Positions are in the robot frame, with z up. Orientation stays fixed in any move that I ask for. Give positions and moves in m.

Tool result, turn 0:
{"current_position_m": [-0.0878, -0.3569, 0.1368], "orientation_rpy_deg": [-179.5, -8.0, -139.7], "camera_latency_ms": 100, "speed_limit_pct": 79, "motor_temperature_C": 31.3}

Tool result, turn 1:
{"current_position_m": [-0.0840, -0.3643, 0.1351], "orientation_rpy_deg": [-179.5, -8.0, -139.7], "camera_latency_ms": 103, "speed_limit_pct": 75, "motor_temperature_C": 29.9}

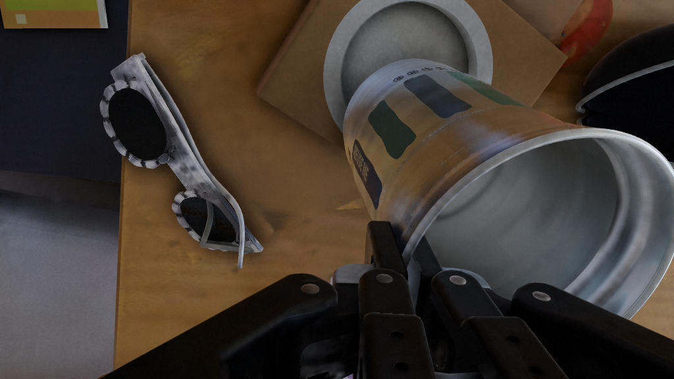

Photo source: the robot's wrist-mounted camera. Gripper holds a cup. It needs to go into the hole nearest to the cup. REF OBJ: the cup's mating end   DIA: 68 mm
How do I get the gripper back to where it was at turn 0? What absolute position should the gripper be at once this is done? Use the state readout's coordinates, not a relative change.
[-0.0878, -0.3569, 0.1368]
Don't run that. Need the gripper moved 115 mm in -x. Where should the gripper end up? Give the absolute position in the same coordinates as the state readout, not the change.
[-0.1990, -0.3643, 0.1351]
